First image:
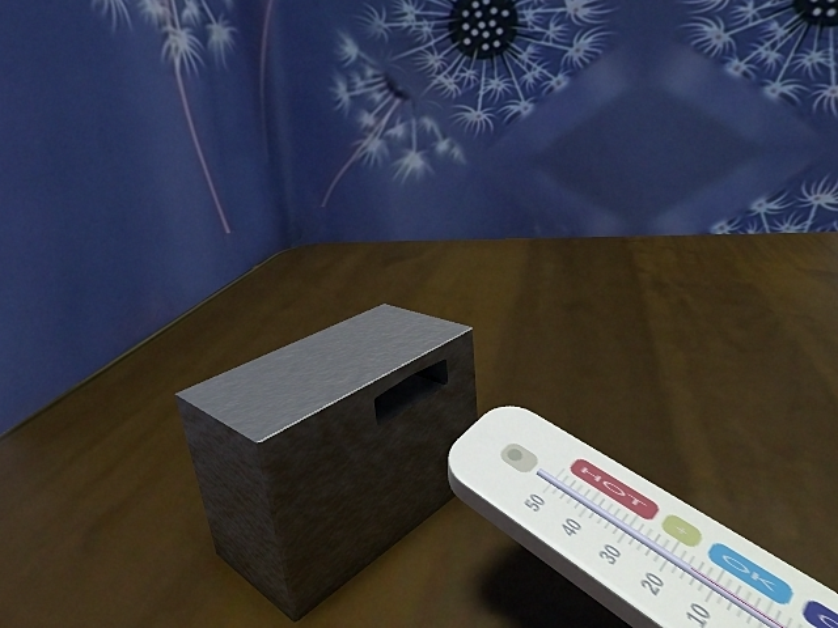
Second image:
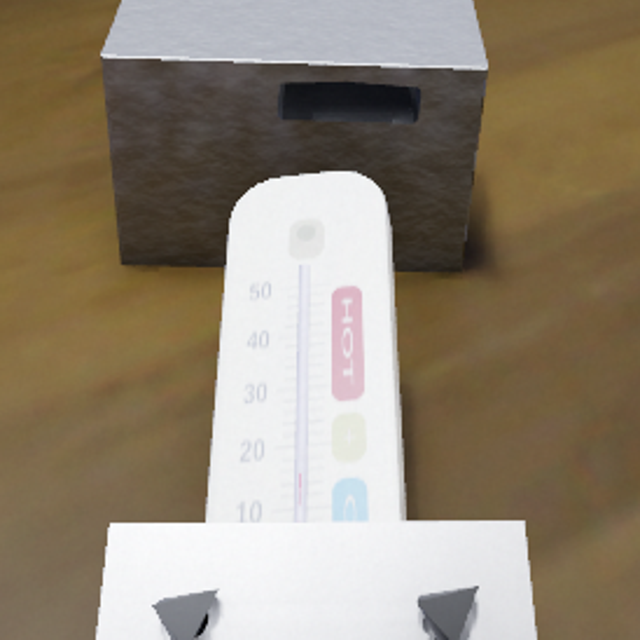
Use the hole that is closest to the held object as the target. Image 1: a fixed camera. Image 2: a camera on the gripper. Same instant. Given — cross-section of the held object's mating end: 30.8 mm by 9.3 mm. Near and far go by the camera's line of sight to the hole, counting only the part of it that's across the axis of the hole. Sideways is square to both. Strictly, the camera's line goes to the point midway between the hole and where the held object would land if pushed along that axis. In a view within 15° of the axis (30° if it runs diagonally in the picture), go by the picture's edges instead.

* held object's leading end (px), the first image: (469, 436)
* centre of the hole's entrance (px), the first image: (413, 389)
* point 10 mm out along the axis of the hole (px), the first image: (437, 399)
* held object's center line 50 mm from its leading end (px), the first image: (639, 548)
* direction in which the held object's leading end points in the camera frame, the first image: [-0.74, -0.41, 0.54]
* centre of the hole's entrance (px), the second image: (348, 101)
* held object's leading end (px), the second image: (311, 185)
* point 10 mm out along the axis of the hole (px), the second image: (349, 127)
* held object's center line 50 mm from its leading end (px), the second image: (308, 420)
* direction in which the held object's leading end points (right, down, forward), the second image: [-0.03, -0.71, 0.70]
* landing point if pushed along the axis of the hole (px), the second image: (313, 107)
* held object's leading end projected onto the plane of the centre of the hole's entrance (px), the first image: (396, 405)
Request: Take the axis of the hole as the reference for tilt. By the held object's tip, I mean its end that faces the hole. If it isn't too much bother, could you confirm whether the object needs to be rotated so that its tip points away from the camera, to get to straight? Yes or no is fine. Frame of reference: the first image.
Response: Yes
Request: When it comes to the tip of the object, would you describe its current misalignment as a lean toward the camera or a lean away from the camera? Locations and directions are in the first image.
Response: Toward
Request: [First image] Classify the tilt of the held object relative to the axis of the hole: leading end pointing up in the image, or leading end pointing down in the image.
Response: up
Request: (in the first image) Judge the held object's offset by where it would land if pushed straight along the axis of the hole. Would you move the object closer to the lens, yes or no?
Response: No
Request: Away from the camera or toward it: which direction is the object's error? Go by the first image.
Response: Toward the camera.
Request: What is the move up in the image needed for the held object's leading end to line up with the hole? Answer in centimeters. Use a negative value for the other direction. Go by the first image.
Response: 0.63
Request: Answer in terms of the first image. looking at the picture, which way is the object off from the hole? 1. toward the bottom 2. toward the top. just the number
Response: 1
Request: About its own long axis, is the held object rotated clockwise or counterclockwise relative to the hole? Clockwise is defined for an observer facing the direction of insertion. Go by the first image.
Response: counterclockwise
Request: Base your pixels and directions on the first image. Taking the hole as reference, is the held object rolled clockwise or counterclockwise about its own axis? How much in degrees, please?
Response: counterclockwise, 11°
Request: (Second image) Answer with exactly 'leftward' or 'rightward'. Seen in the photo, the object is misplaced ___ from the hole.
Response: leftward
